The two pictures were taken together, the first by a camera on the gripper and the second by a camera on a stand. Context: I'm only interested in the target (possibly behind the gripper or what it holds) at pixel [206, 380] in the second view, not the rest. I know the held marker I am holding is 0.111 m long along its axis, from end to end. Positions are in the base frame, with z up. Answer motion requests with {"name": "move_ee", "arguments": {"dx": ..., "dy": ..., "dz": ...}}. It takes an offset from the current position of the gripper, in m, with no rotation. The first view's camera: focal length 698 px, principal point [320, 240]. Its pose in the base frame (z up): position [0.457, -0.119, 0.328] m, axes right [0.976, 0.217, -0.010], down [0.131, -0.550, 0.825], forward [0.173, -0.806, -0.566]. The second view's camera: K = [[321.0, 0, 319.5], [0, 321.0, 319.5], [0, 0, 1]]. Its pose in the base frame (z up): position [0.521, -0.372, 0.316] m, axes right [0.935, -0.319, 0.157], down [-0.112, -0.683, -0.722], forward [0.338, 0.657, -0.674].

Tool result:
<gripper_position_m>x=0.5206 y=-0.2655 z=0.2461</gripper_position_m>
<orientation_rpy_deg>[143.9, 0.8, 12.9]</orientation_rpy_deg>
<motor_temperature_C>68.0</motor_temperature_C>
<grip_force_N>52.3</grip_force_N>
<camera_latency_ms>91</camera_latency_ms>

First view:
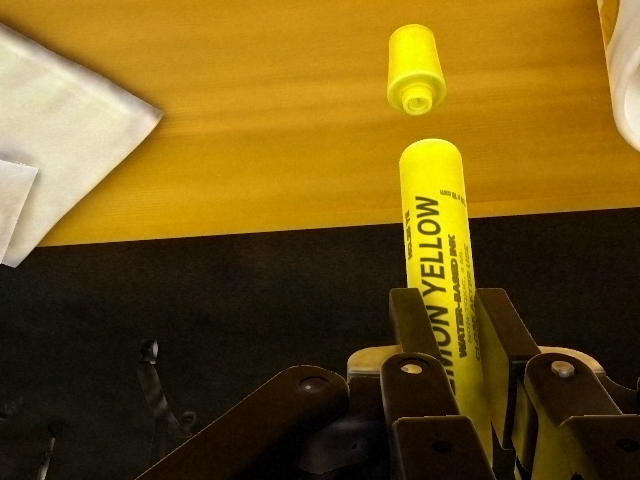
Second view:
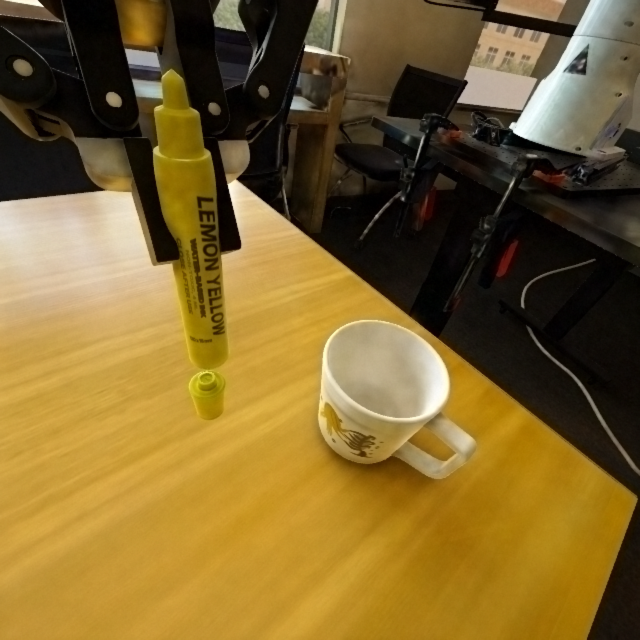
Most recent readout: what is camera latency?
91 ms
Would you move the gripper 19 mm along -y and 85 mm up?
{"name": "move_ee", "arguments": {"dx": 0.0000, "dy": -0.0190, "dz": 0.0850}}
